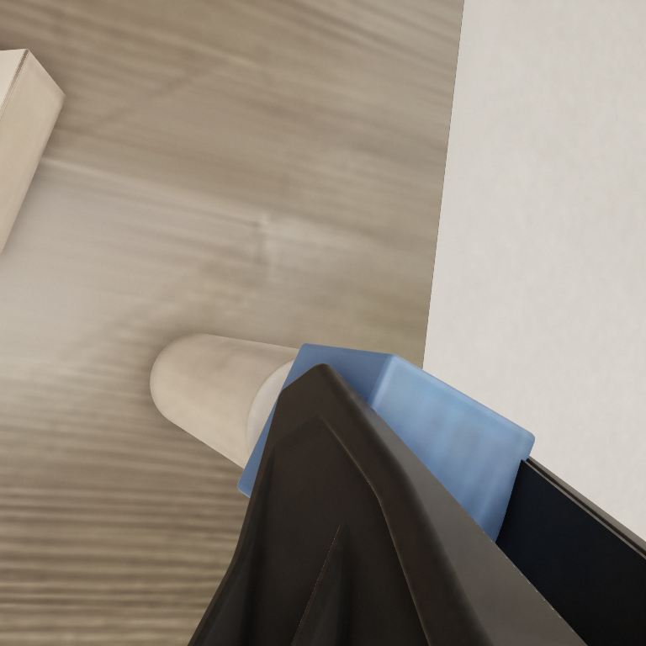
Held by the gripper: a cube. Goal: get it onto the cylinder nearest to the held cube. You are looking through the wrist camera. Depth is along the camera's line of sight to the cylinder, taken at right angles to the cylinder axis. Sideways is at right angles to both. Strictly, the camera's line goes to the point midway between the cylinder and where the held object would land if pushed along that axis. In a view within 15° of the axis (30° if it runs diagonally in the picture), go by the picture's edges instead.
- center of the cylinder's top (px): [318, 426]

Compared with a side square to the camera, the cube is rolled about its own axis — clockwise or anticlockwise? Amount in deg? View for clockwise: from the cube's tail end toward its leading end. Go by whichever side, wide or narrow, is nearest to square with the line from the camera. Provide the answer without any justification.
clockwise, 4°
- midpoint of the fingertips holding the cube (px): [382, 405]

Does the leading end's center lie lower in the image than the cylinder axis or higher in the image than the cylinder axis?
lower

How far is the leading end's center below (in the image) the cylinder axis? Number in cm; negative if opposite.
0.20

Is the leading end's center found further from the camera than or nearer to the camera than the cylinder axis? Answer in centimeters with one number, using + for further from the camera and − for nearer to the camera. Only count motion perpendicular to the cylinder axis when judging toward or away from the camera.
-0.40

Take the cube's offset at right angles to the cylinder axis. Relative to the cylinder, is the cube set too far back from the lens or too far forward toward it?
Too far forward toward the lens, 4.0 mm.
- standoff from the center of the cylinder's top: 1.76 cm
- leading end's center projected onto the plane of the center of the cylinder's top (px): [297, 429]
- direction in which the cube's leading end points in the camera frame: [-0.45, -0.03, 0.89]
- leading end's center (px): [337, 446]
